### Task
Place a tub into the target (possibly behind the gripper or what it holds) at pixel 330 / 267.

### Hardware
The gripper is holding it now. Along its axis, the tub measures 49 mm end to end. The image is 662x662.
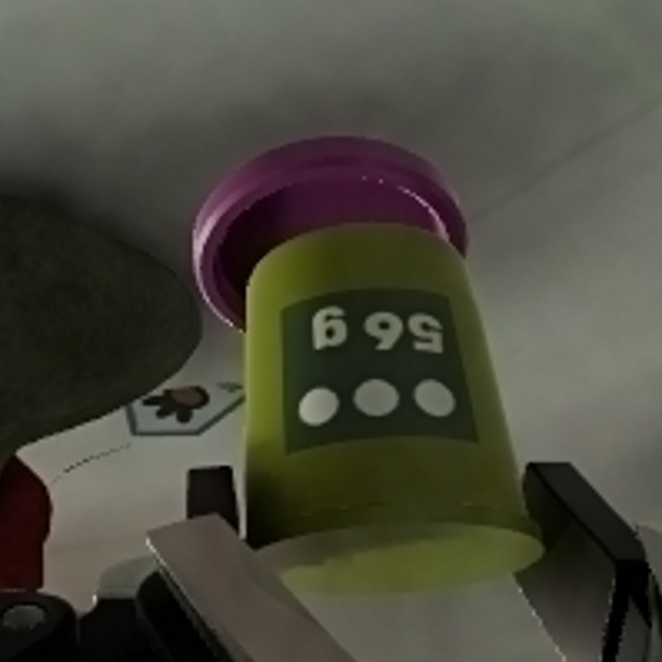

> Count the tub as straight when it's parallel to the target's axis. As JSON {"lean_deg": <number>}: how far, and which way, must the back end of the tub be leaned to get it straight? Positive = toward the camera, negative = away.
{"lean_deg": 13}
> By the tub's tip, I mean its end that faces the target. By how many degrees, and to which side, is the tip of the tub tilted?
2° to the right
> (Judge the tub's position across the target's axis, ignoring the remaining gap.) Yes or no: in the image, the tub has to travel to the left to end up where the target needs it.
Yes
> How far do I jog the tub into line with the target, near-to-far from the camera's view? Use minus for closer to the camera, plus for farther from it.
+10 mm
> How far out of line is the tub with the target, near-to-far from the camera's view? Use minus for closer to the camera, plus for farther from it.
-10 mm
